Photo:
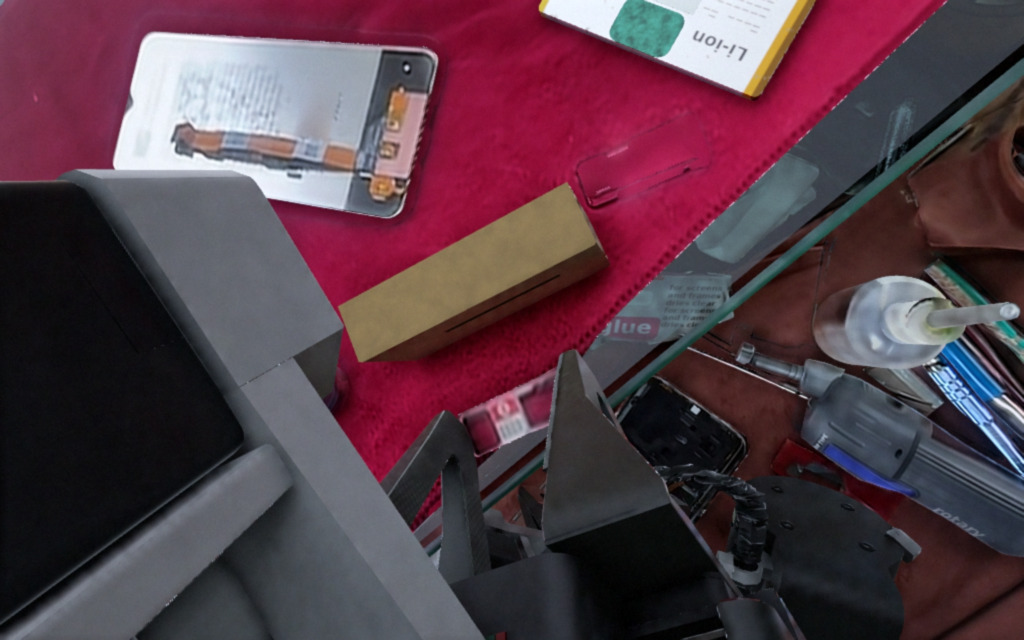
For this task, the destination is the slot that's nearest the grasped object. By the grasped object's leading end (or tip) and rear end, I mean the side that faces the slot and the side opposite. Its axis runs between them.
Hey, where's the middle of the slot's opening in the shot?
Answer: (500, 304)
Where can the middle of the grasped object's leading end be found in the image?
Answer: (512, 387)
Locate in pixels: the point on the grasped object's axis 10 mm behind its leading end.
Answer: (525, 416)
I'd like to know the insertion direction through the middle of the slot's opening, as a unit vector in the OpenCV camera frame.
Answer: [-0.40, -0.90, 0.17]
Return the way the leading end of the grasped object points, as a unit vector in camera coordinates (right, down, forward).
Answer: [-0.41, -0.90, 0.15]
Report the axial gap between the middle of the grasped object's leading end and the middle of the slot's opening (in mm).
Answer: 27.2
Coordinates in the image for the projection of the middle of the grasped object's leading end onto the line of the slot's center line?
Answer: (533, 379)
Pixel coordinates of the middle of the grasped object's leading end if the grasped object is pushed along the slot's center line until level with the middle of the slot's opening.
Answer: (479, 309)
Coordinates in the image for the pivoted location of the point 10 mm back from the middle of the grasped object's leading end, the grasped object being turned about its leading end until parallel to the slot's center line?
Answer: (525, 416)
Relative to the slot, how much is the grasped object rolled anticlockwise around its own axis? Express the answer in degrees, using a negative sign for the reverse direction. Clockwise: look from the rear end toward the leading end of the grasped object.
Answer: 4
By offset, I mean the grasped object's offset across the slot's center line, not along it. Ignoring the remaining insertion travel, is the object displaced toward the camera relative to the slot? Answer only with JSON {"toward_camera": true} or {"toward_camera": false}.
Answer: {"toward_camera": true}
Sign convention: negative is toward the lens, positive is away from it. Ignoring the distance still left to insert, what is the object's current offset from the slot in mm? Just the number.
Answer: -6.3
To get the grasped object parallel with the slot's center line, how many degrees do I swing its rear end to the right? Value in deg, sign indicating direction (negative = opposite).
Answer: -1
